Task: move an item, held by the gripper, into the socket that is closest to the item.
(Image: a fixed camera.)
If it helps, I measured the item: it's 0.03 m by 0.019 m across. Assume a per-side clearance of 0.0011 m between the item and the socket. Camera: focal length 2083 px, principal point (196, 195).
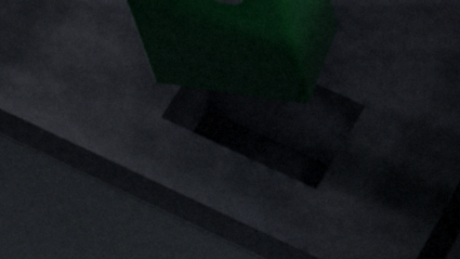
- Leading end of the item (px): (246, 55)
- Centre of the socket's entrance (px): (263, 111)
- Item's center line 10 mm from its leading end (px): (236, 19)
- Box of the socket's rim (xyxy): [159, 36, 366, 190]
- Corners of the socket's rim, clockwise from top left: (213, 36), (366, 105), (316, 190), (159, 117)
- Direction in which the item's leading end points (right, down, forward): [0.21, 0.58, 0.79]
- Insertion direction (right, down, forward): [-0.04, 0.53, 0.85]
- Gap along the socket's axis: 1.49 cm
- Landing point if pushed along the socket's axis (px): (241, 103)
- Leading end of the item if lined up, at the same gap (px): (269, 64)
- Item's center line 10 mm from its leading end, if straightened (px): (250, 22)
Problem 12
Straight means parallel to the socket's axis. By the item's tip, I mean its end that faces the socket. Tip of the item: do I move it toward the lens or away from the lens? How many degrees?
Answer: Away from the lens, 2.7°
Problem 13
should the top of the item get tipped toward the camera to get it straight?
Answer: yes
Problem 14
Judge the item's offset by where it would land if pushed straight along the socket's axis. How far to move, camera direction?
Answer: 1.4 mm toward the camera.
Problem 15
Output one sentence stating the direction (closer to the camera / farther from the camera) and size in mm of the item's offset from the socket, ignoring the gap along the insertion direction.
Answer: The item is 1.4 mm farther from the camera.
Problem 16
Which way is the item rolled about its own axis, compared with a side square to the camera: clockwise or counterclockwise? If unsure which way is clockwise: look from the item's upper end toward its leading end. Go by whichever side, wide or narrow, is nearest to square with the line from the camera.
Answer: Clockwise
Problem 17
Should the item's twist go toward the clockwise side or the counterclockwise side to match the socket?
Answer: clockwise
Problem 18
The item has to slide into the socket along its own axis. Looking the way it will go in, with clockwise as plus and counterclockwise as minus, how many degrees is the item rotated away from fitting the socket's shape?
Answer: -8.7°
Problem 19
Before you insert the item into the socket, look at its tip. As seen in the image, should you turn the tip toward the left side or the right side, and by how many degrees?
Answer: The left side, 14.8 degrees
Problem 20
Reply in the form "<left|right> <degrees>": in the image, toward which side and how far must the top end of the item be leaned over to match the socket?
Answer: right 14.8
